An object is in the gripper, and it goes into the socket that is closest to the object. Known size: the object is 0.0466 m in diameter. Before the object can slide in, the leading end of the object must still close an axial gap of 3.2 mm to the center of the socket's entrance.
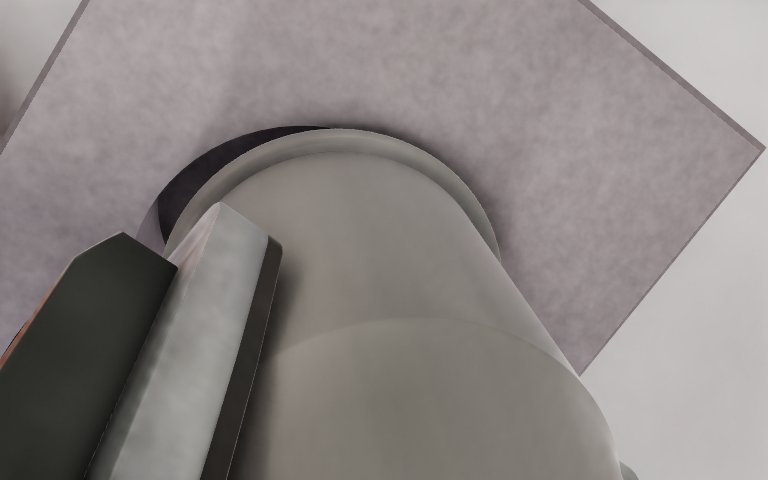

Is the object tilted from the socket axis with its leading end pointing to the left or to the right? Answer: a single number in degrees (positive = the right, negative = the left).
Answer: 0

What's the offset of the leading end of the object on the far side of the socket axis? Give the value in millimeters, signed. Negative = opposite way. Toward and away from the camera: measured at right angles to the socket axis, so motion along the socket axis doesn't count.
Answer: -0.4

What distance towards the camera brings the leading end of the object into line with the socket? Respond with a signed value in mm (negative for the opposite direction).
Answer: -0.4

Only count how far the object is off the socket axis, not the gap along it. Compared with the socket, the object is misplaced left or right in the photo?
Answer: Right

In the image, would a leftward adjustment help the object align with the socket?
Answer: Yes
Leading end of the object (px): (333, 292)
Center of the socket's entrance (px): (302, 291)
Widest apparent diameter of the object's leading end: 336 px
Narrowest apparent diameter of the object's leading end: 305 px
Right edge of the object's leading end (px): (494, 259)
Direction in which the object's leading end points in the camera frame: [-0.16, -0.34, 0.93]
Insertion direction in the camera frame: [-0.16, -0.34, 0.93]
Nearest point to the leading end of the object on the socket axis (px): (303, 301)
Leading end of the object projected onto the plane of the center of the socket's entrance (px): (331, 282)
